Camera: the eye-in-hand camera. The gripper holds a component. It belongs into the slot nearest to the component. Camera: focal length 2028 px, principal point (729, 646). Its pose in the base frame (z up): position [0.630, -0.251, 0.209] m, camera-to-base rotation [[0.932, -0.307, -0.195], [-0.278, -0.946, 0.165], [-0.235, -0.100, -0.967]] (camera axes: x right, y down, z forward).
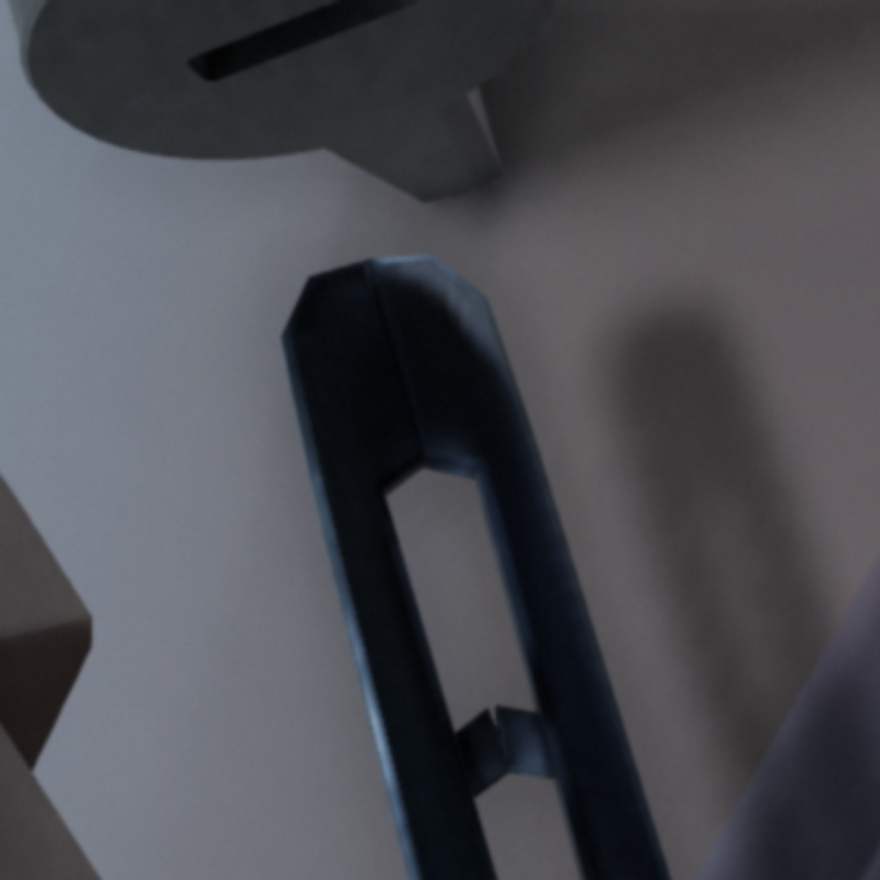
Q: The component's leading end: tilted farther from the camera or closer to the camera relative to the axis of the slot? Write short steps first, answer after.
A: If it were straight, the component would be seen about 68° from end-on
It's seen about 66° from end-on
Its rear end leans 68 - 66 = 2° closer to the camera, so its leading end points farther from the camera
Final answer: Farther
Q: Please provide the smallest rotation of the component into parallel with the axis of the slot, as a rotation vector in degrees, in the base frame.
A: [2, 0, -1]
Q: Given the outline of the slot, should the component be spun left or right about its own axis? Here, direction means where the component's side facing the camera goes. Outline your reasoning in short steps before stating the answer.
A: Across its leading end, its midline runs from (300, 278) to (436, 253)
Matched to the slot, that would run from (306, 289) to (431, 241)
So it's rolled about 25° right
Final answer: Left
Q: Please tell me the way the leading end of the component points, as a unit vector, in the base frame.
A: [-0.02, 1.00, -0.03]
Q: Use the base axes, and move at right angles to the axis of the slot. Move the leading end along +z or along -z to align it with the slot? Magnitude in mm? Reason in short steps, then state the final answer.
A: Move right ≈ -0.2 mm, along [0.95, 0.00, -0.32]
Move farther from the camera ≈ -14.6 mm, along [-0.32, 0.00, -0.95]
z: -0.2 × -0.32 + -14.6 × -0.95 = 13.9 mm
Final answer: +z, 13.9 mm
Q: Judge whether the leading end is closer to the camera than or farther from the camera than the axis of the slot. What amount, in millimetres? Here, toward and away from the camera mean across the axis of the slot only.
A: Farther, 14.6 mm
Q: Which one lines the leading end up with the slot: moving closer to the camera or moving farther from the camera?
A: Closer
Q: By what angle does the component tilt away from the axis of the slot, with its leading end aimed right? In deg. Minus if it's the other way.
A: 0
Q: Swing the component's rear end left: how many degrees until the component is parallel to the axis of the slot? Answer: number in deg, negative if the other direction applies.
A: 0
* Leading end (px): (368, 265)
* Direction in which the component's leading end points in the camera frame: [-0.29, -0.94, 0.19]
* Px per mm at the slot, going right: 11.1
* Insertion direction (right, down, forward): [-0.28, -0.95, 0.16]
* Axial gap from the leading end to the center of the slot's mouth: 17.4 mm
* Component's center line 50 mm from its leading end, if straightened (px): (502, 759)
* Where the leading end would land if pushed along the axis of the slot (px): (324, 103)
